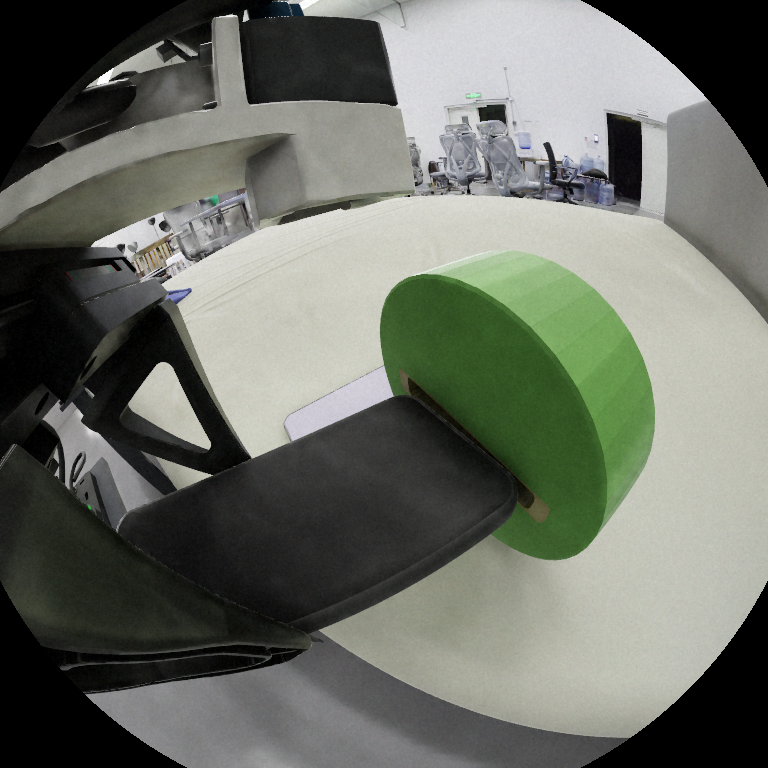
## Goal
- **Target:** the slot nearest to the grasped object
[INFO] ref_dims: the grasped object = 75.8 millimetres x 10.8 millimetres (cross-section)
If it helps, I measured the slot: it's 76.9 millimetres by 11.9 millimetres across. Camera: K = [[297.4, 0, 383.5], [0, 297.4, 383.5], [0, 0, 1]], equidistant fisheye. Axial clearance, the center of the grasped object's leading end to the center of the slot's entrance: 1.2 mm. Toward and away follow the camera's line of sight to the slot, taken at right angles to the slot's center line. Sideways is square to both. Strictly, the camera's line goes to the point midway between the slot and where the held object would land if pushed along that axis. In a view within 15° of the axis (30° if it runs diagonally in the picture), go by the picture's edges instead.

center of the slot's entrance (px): (462, 436)
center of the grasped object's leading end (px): (460, 438)
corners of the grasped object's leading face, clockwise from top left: (415, 392), (520, 477), (516, 496), (417, 410)
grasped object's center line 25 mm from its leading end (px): (405, 468)
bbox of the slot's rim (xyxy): [406, 375, 536, 511]
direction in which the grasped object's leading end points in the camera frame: [0.87, -0.38, 0.31]
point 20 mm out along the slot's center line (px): (420, 463)
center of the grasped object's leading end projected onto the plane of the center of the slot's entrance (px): (462, 436)
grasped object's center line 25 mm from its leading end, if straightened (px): (407, 472)

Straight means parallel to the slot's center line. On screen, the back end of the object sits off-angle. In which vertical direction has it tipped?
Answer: Up

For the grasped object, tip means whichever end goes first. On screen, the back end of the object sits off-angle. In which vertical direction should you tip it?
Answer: Down

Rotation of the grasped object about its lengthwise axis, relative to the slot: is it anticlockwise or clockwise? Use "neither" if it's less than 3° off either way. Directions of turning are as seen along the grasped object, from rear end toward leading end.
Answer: anticlockwise

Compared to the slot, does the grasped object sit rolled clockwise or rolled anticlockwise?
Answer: anticlockwise

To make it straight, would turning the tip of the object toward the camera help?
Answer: Yes

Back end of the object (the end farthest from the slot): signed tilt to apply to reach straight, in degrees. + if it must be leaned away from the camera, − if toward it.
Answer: 3°

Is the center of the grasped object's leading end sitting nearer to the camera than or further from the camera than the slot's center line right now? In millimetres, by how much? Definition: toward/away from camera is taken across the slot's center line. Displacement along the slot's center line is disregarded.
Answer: 0 mm
